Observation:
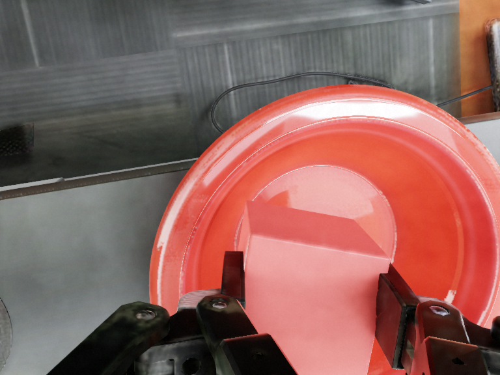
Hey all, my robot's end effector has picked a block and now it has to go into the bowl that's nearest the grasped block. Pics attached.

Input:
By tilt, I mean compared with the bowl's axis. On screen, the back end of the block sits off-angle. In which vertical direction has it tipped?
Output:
Up
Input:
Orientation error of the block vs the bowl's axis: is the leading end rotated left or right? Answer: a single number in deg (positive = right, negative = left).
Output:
+6
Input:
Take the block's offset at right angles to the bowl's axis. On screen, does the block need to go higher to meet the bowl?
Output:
No
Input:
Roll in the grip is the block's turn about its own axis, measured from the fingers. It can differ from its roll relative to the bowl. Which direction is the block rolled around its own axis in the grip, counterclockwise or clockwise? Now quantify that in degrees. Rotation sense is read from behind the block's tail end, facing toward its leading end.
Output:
8 deg clockwise
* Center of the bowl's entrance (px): (347,284)
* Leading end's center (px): (291,261)
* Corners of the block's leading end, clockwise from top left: (246,199), (357,219), (334,321), (226,303)
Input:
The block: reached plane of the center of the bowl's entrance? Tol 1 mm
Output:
No
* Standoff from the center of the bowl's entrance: 7.1 mm
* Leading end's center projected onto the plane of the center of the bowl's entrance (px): (287,255)
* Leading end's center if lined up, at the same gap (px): (352,291)
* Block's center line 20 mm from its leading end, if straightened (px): (303,281)
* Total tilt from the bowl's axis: 7 deg
